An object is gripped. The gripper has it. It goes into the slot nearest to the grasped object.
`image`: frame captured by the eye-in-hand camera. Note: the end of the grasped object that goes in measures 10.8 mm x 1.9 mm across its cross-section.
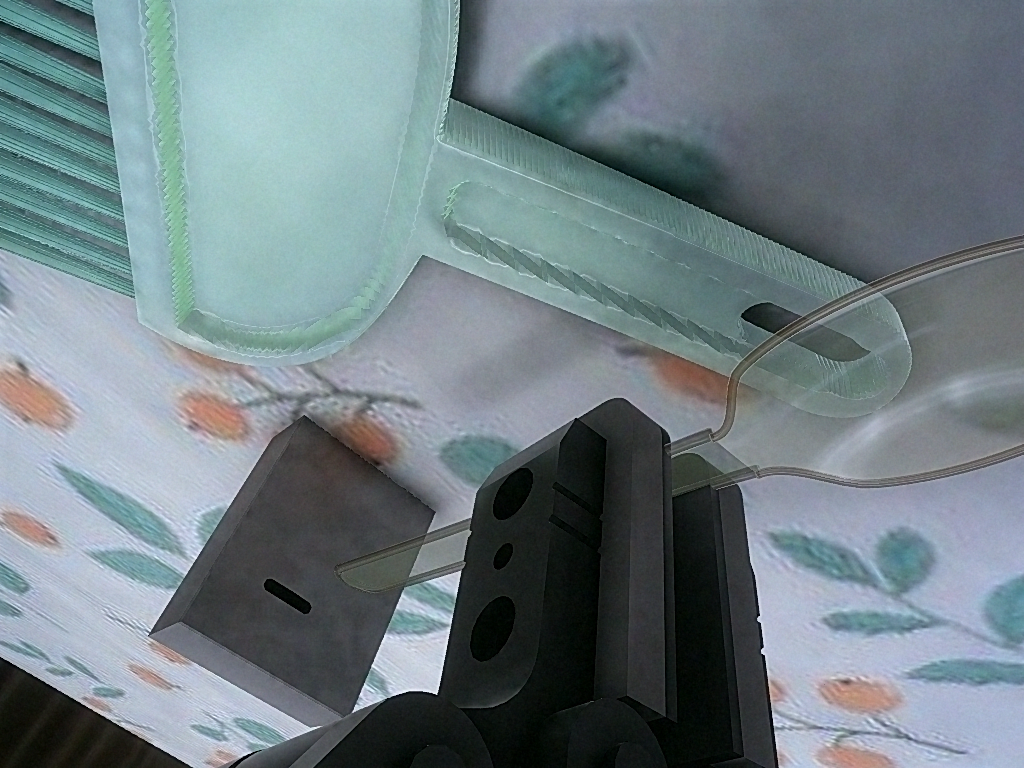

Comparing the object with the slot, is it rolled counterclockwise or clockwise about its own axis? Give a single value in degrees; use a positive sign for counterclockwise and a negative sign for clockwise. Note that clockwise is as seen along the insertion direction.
6

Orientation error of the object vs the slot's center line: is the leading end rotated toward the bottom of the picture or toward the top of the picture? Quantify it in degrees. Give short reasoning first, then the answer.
Leading end at (348, 583)
50 mm back along its center line: (524, 520)
If it were straight, that would be at (524, 514)
The difference has a component of 5.4 px toward the bottom of the picture
At about 7.01 px/mm, that's 5.4 / 7.01 = 0.8 mm
Its back end leans asin(0.8 / 50) = 1° that way, so its leading end points toward the top of the picture
Answer: Up, 1°

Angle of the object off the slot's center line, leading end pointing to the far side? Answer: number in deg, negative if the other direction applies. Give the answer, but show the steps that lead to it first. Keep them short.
Leading end at (348, 583)
50 mm back along its center line: (524, 520)
If it were straight, that would be at (524, 514)
The difference has a component of 1.4 px to the near side
At about 4.93 px/mm, that's 1.4 / 4.93 = 0.3 mm
Its back end leans asin(0.3 / 50) = 0° that way
Answer: 0

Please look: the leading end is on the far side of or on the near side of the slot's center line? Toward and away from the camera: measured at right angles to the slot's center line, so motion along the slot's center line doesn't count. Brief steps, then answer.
Leading end at (348, 583), slot at (288, 596)
Gap along the axis ≈ 26.4 mm
Pushed straight in, it lands at (284, 608)
Its miss has a component of 7.2 px to the near side
Scale that way ≈ 4.49 px/mm
Offset = 7.2 / 4.49 = 1.6 mm
Answer: Near side
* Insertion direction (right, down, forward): [-0.65, 0.37, 0.67]
